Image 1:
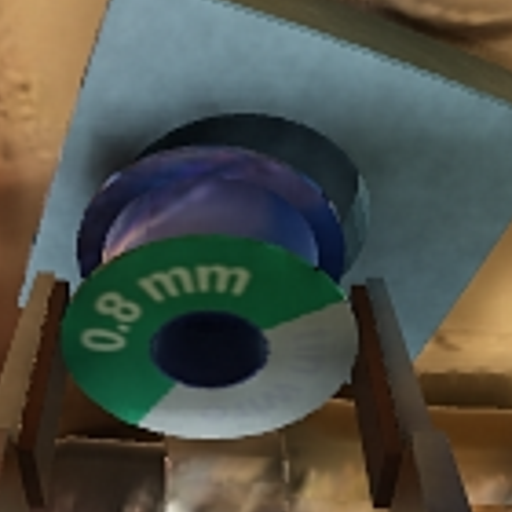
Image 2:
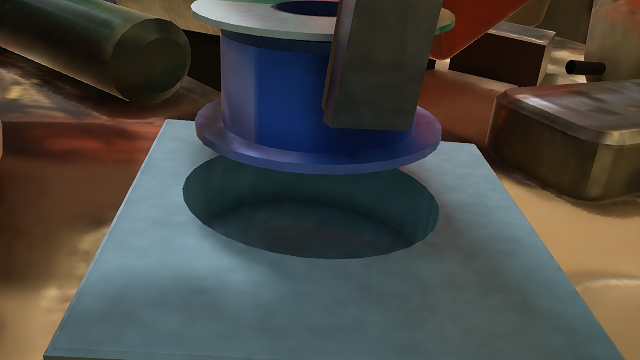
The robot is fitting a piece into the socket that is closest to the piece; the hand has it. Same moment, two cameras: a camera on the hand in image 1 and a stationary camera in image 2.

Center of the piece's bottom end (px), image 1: [210, 254]
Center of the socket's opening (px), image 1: [240, 226]
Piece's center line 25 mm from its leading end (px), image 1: [209, 343]
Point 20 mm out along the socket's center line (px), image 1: [245, 285]
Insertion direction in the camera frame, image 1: [-0.08, -0.65, 0.76]
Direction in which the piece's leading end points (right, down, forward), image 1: [-0.05, -0.69, 0.72]
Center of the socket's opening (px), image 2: [312, 192]
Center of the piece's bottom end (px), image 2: [318, 127]
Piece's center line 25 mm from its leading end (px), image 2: [323, 18]
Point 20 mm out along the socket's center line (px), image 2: [321, 110]
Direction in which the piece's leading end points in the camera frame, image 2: [-0.04, 0.92, 0.40]
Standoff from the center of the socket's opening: 13.4 mm
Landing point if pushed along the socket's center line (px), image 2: [313, 179]
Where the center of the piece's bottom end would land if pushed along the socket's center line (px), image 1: [209, 216]
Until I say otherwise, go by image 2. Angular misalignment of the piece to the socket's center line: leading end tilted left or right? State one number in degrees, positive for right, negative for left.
3
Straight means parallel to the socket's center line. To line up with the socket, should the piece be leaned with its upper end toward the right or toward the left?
Its upper end should be leaned toward the right.
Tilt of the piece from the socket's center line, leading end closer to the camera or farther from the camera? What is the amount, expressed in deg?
0 degrees
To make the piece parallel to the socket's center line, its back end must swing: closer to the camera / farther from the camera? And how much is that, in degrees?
0 degrees
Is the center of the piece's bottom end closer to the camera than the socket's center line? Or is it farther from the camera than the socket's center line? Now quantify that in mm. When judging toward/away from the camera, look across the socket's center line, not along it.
Farther, 7.6 mm
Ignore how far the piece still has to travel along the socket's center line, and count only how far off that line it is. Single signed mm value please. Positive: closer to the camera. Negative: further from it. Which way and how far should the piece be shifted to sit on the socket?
7.6
